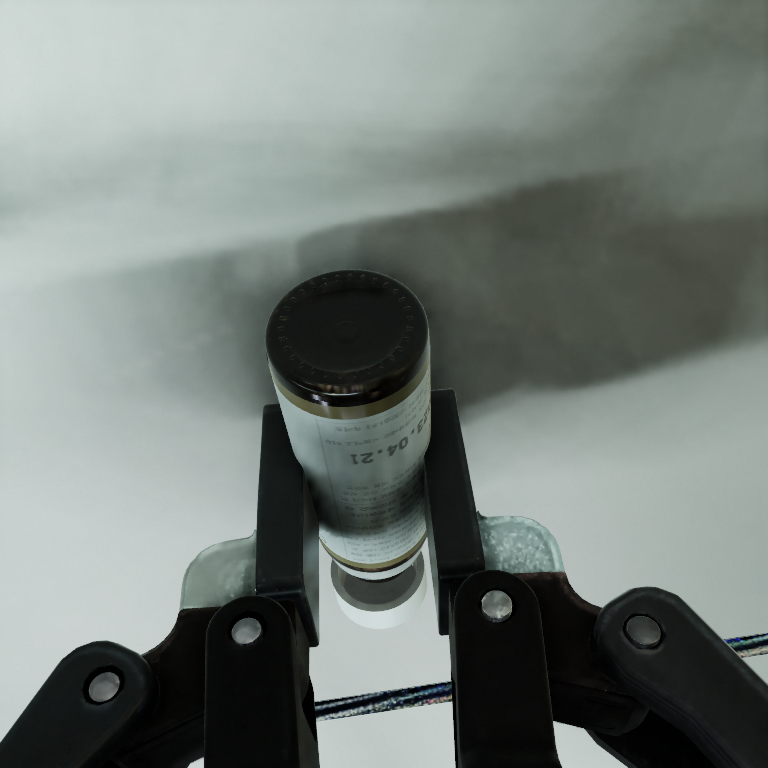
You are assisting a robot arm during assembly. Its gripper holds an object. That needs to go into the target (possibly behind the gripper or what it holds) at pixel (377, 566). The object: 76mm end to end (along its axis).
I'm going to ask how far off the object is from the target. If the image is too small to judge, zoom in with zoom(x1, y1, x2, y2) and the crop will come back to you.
zoom(160, 380, 510, 730)
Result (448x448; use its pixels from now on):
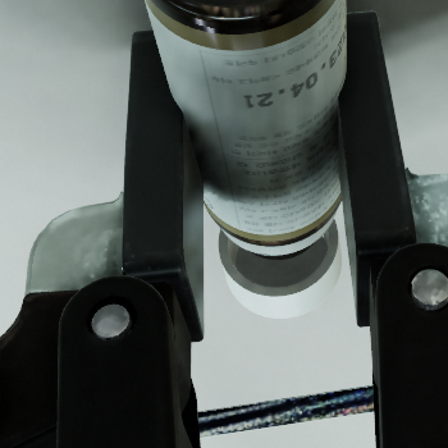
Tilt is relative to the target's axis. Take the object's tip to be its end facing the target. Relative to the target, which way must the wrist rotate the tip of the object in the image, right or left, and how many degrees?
Right, 2 degrees
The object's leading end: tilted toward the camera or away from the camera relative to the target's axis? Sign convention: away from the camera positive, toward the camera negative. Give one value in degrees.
+5
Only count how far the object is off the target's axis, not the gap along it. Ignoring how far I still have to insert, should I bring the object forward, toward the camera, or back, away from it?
I should bring it forward.
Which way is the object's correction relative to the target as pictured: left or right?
Left
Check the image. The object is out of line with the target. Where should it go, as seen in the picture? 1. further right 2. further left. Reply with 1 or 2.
2
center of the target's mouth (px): (278, 239)
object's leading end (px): (278, 215)
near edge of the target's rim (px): (288, 285)
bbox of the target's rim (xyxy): [228, 194, 328, 286]
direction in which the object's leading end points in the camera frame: [0.05, 0.59, 0.80]
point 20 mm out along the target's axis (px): (265, 181)
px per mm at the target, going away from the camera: 5.1
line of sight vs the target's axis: 28°
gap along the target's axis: 0.55 cm
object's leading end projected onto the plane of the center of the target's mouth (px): (281, 230)
